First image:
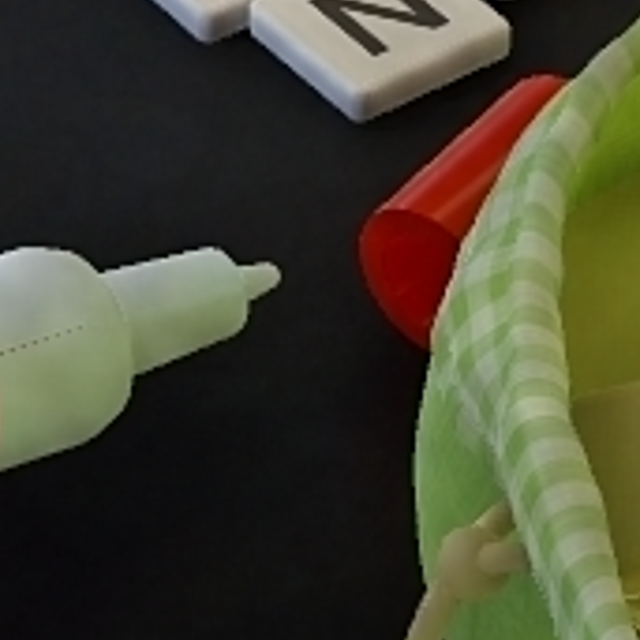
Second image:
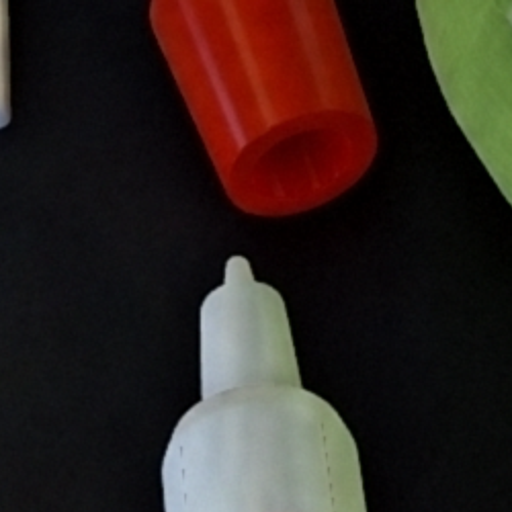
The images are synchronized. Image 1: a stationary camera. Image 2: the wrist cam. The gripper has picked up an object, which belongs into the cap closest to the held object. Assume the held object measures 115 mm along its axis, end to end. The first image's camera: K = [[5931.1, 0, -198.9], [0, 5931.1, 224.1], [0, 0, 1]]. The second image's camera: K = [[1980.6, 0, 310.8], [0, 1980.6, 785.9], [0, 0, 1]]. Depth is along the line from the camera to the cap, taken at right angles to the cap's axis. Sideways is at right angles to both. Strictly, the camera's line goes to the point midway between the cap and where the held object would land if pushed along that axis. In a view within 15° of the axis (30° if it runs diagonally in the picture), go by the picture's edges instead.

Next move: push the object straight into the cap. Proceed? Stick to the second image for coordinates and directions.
Not yet. Tilt the object's rear end 10° to the right and 13° further from the camera, pivoting on its leading end. Move the object 9.4 mm to the right and 3.7 mm further from the camera. Then push it straight in.
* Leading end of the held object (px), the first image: (274, 273)
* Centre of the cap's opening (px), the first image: (428, 285)
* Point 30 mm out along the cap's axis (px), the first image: (210, 460)
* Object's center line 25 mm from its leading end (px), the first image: (52, 345)
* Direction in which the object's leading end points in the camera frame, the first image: [0.82, -0.24, 0.52]
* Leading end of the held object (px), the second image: (237, 262)
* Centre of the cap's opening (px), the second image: (302, 165)
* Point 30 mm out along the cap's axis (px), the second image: (400, 418)
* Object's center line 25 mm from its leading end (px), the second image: (260, 463)
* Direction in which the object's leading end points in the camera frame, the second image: [-0.10, -0.87, 0.49]
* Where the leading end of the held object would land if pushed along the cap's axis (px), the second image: (207, 181)
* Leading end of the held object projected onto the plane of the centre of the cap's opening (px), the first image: (344, 219)
